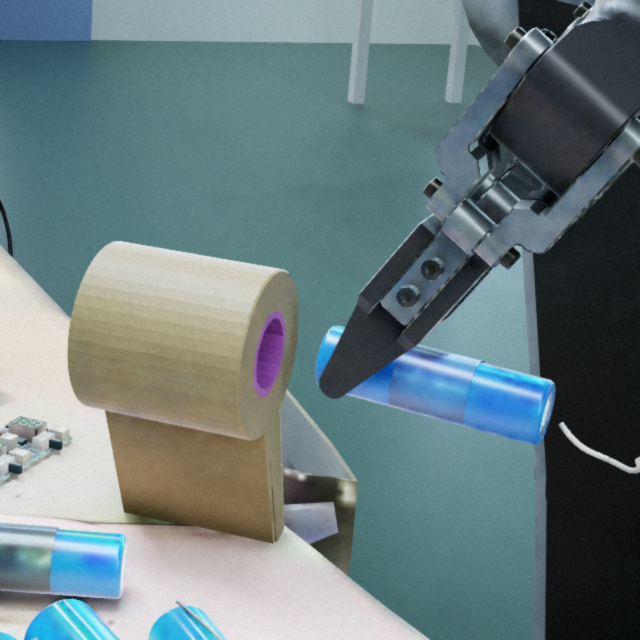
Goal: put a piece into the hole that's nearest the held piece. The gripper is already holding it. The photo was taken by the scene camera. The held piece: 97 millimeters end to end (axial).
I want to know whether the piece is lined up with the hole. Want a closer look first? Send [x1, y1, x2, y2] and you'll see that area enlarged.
[210, 150, 580, 520]
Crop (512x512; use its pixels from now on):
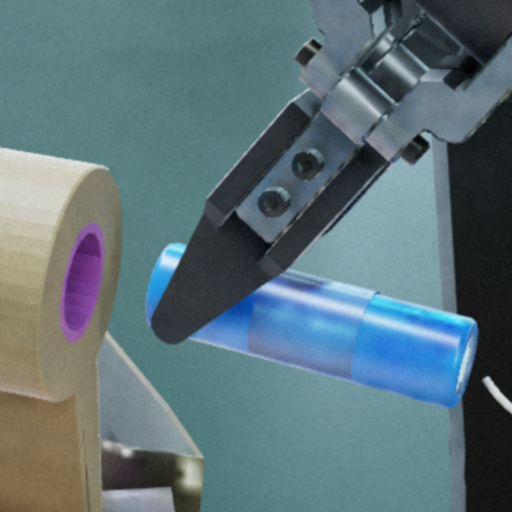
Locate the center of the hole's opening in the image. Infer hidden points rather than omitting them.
[82, 284]
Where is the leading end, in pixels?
[160, 284]
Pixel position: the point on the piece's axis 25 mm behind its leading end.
[277, 315]
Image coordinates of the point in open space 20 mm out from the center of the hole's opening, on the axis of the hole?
[175, 301]
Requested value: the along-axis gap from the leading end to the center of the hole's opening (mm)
16.2
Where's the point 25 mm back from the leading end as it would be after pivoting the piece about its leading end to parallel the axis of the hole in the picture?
[279, 307]
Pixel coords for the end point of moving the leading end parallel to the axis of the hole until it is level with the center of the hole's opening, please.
[85, 270]
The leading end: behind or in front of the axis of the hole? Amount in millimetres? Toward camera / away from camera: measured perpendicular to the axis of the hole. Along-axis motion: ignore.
0.0 mm
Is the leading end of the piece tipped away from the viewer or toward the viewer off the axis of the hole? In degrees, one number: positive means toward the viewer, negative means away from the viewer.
-1
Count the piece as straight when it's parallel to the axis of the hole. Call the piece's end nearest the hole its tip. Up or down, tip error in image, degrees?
Up 4°
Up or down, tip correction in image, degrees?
Down 4°
